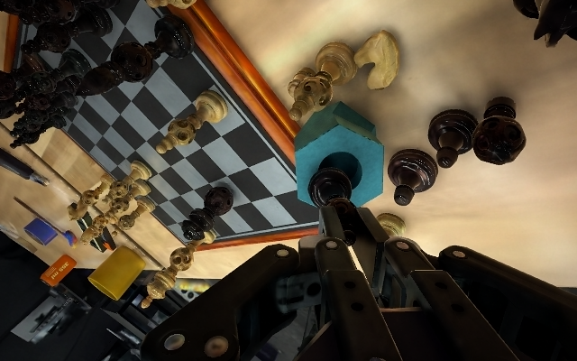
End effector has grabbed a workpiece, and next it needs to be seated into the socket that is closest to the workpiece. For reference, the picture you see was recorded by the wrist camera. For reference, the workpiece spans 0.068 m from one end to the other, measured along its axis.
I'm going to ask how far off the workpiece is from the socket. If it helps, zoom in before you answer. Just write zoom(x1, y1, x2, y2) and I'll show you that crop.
zoom(270, 110, 420, 260)
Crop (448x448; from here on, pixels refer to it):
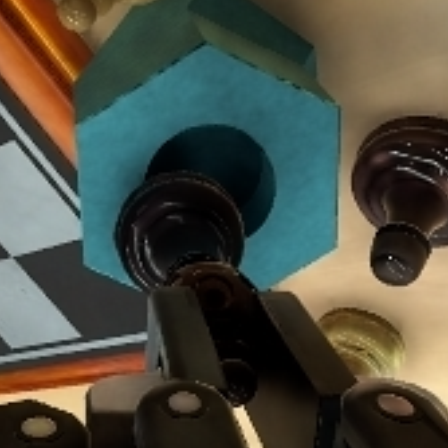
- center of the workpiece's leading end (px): (176,231)
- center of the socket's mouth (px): (208,190)
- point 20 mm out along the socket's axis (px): (222,225)
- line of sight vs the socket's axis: 22°
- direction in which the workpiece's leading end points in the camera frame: [-0.01, -0.36, 0.93]
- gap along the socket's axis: 3 mm
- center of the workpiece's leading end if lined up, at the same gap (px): (210,194)
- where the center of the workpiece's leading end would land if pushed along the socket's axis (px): (175,226)
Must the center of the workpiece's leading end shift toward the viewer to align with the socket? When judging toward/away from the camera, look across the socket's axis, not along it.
yes
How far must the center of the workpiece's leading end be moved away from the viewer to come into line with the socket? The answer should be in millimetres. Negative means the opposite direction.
-6
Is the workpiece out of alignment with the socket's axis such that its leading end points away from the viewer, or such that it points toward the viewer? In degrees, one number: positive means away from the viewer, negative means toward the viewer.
1
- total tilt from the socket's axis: 2°
